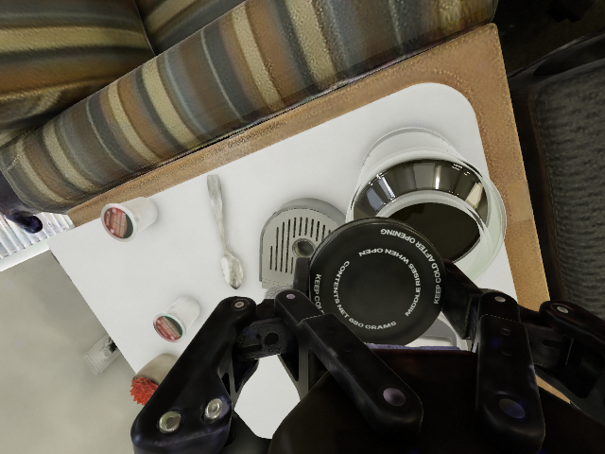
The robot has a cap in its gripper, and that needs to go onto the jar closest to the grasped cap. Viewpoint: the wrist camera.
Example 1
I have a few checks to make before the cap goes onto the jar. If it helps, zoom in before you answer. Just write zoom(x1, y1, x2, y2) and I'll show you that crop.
zoom(210, 94, 570, 454)
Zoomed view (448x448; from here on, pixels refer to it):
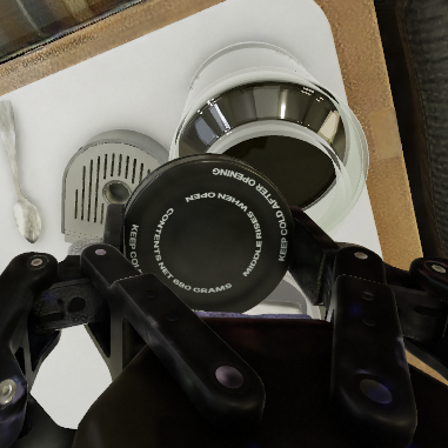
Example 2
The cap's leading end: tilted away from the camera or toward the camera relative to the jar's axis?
Away
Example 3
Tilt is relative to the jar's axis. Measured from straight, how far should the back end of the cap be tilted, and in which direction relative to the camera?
9°, away from the camera
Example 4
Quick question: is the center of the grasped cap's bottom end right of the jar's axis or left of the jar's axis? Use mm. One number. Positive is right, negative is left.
-27
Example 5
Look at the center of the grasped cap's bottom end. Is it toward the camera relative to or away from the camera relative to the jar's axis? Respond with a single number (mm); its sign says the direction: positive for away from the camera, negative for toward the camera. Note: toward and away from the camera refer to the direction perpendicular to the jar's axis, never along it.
7
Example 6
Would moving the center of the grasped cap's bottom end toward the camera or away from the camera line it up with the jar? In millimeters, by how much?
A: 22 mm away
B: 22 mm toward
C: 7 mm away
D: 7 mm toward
D
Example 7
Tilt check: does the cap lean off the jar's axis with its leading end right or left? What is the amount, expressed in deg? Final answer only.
Left, 14°
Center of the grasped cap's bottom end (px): (202, 234)
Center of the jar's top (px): (269, 200)
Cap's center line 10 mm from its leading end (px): (208, 244)
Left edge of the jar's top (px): (194, 203)
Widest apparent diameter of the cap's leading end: 169 px
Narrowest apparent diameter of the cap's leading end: 156 px
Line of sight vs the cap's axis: 24°
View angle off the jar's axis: 28°
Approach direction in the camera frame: [0.24, -0.38, 0.89]
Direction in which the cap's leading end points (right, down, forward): [0.02, -0.20, 0.98]
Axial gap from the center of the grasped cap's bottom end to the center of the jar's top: 15 mm
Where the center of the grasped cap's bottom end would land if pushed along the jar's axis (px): (204, 216)
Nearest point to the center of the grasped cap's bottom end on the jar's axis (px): (273, 218)
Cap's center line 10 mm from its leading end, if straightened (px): (201, 249)
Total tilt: 17°
